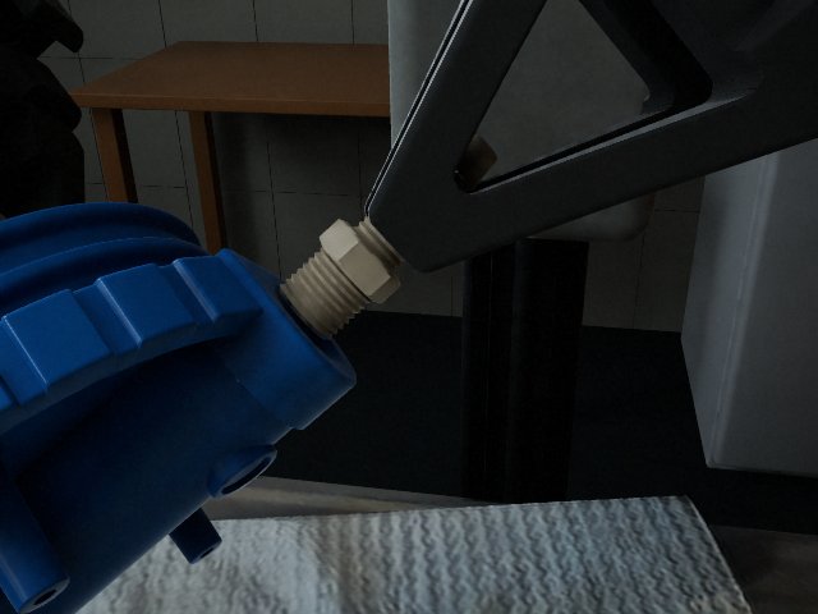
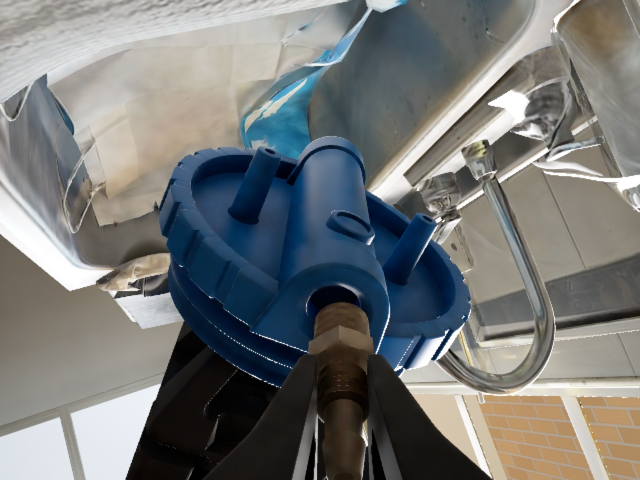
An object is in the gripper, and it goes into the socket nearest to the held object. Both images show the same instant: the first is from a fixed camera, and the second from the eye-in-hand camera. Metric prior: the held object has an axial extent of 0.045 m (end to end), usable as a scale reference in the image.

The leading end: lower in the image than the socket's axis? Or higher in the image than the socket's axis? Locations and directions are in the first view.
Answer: higher

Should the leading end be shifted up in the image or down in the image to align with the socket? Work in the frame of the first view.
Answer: down

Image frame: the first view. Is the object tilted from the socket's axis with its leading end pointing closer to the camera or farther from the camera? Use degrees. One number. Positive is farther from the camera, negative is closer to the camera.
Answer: -0.6

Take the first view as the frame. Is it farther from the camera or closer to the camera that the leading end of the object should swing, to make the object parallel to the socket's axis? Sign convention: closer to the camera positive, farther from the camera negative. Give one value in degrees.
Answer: -0.6

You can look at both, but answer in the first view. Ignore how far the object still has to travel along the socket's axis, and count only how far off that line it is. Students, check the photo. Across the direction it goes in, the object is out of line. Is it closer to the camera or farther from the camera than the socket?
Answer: Closer

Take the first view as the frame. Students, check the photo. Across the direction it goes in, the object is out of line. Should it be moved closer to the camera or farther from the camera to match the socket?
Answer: Farther

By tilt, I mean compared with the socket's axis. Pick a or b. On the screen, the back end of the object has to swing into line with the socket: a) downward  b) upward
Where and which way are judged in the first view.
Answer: a
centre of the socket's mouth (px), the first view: [308, 324]
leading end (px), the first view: [303, 314]
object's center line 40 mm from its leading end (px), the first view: [468, 163]
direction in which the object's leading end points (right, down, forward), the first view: [-0.74, 0.67, 0.04]
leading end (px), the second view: [341, 322]
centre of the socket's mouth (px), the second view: [333, 313]
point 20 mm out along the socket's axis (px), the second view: [334, 367]
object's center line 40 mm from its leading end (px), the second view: [344, 458]
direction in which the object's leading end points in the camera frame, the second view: [0.02, -0.48, 0.88]
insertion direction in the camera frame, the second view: [0.01, -0.45, 0.89]
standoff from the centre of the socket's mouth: 1 mm
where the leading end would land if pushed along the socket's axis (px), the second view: [341, 320]
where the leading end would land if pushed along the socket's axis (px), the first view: [299, 317]
